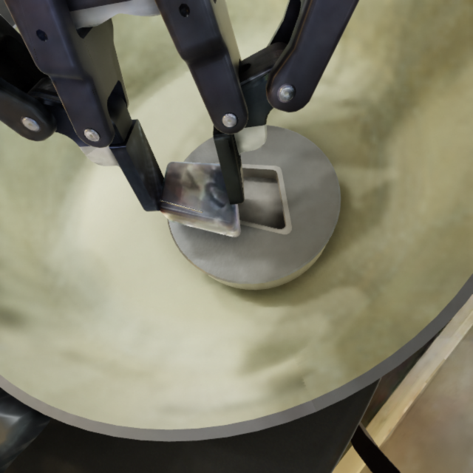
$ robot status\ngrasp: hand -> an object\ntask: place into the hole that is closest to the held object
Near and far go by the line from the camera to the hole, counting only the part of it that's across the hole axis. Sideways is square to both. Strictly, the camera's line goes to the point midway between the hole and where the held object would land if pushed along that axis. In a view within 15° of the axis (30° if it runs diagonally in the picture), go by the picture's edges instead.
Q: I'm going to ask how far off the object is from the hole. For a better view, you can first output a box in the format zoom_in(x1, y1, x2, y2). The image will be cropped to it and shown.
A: zoom_in(70, 80, 300, 310)
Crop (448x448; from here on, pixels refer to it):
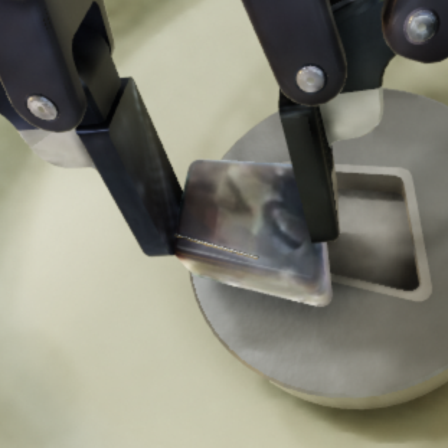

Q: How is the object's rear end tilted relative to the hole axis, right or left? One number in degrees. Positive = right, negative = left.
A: 1.7

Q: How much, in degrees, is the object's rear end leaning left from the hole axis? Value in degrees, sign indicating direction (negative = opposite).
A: -1.7

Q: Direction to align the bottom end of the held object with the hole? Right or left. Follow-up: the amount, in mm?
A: Right, 23 mm

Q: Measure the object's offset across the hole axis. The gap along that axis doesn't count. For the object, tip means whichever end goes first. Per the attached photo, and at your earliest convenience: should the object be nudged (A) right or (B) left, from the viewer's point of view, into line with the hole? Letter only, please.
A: A

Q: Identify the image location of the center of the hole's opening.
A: [347, 226]

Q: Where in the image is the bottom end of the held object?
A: [266, 245]

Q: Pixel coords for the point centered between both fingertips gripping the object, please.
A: [248, 224]

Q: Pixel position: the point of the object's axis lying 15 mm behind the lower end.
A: [250, 217]

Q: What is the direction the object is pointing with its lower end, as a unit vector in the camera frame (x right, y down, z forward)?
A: [0.16, 0.36, 0.92]

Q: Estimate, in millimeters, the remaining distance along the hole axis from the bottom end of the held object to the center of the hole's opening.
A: 5 mm

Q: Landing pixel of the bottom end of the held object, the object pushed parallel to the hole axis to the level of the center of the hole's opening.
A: [271, 252]

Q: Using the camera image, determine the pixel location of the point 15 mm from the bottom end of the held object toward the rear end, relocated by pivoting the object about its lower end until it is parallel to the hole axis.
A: [249, 220]
